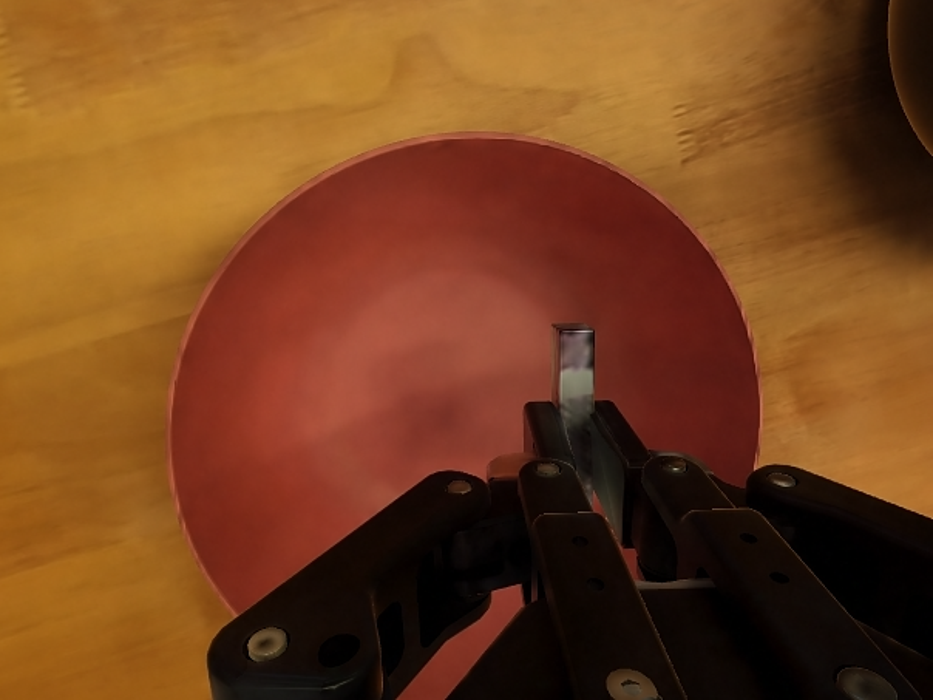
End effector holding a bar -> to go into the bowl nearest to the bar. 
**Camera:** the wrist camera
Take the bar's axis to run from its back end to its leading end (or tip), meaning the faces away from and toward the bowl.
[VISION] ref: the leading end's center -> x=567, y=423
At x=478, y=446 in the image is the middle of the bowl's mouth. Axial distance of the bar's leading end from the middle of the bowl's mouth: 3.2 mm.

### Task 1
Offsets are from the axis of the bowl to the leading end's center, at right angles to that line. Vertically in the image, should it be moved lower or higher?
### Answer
Lower
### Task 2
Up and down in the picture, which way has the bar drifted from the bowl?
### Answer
Up
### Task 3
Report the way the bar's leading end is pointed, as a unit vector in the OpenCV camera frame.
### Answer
[-0.02, -0.15, 0.99]
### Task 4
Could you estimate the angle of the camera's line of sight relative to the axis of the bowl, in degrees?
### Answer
22 degrees
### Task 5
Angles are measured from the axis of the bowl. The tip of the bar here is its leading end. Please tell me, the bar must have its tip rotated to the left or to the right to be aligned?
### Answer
To the left.
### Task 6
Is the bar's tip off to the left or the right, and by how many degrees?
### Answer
The right, 4°
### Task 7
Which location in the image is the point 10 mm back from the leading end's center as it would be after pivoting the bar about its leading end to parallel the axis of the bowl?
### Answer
x=578, y=435
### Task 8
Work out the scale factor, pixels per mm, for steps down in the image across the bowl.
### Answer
3.4
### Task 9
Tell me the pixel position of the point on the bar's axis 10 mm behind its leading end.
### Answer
x=576, y=435
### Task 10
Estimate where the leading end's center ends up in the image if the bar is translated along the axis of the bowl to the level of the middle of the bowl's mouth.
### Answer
x=563, y=420
